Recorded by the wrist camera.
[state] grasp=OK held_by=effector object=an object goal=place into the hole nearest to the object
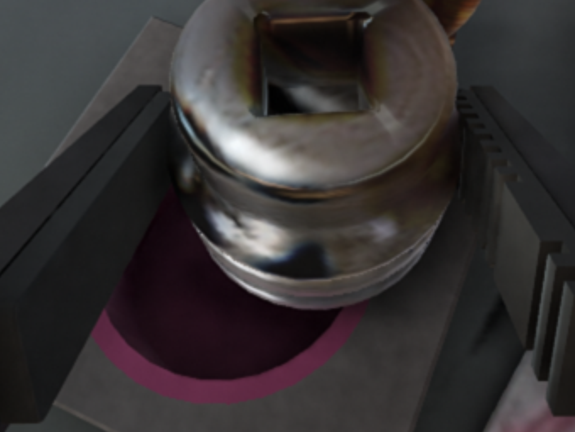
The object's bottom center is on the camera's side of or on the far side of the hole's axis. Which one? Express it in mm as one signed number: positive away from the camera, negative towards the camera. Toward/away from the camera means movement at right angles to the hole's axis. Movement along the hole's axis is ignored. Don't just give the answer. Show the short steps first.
Bottom at (317, 185), hole at (229, 238)
Gap along the axis ≈ 0.7 mm
Pushed straight in, it lands at (317, 187)
Its miss has a component of 27.3 px away from the camera
Scale that way ≈ 5.47 px/mm
Offset = 27.3 / 5.47 = 5.0 mm
Final answer: 5.0
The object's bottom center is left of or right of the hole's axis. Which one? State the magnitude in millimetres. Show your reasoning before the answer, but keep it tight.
Bottom at (317, 185), hole at (229, 238)
Gap along the axis ≈ 0.7 mm
Pushed straight in, it lands at (317, 187)
Its miss has a component of 98.1 px right
Scale that way ≈ 5.87 px/mm
Offset = 98.1 / 5.87 = 16.7 mm
Final answer: Right, 16.7 mm
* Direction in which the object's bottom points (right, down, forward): [-0.03, 0.46, 0.89]
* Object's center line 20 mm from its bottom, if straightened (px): (314, 133)
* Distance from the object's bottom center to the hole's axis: 17.4 mm
